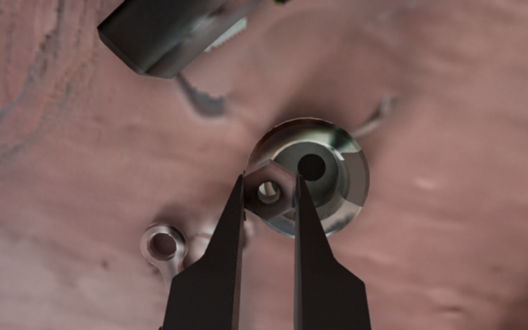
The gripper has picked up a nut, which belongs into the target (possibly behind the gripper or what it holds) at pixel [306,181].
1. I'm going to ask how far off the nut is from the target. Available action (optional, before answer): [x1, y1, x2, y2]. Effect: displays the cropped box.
[160, 40, 440, 320]
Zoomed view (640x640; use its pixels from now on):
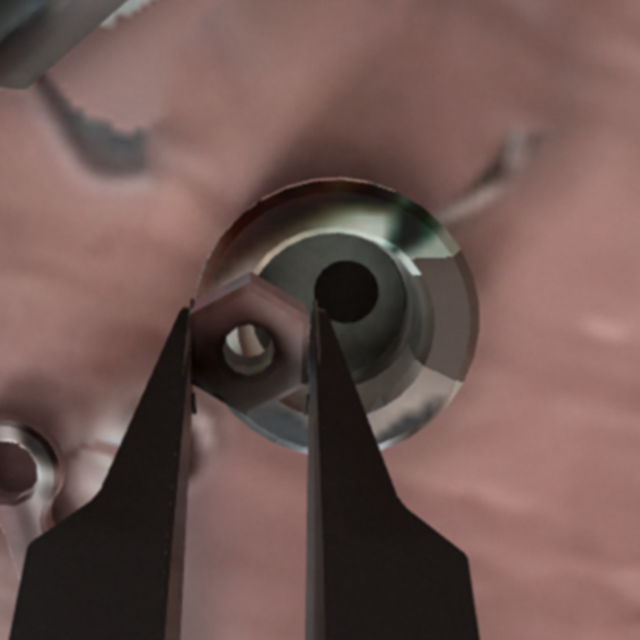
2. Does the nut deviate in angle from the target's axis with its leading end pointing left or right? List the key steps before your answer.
Leading end at (248, 332)
10 mm back along its center line: (248, 351)
If it were straight, that would be at (241, 352)
The difference has a component of 7.1 px right
At about 8.69 px/mm, that's 7.1 / 8.69 = 0.8 mm
Its rear end leans asin(0.8 / 10) = 5° that way, so its leading end points left
Final answer: Left
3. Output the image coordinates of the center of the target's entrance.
(335, 324)
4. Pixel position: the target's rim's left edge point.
(239, 322)
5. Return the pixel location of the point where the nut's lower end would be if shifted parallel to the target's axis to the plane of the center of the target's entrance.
(252, 323)
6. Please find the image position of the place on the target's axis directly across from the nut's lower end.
(336, 333)
